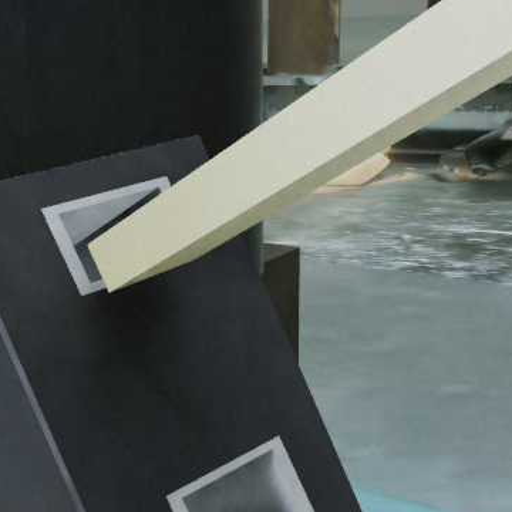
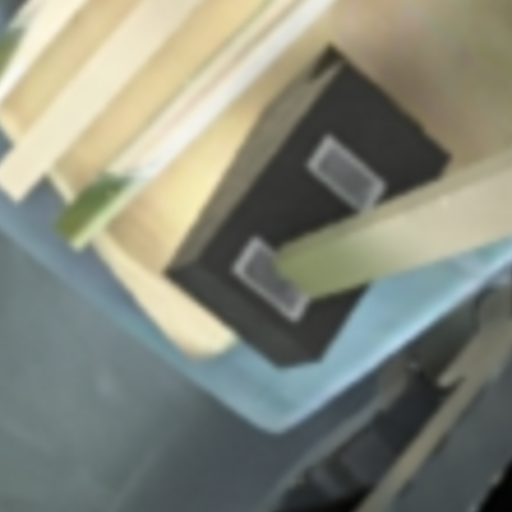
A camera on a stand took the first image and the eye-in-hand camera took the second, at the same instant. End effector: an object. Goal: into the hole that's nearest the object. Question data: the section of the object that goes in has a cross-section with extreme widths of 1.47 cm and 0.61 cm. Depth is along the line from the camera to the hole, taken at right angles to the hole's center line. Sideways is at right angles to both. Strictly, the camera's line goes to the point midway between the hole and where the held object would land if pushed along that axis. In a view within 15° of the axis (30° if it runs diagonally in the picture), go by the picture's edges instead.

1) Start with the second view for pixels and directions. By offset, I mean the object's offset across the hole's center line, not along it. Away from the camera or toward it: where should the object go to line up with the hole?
Toward it
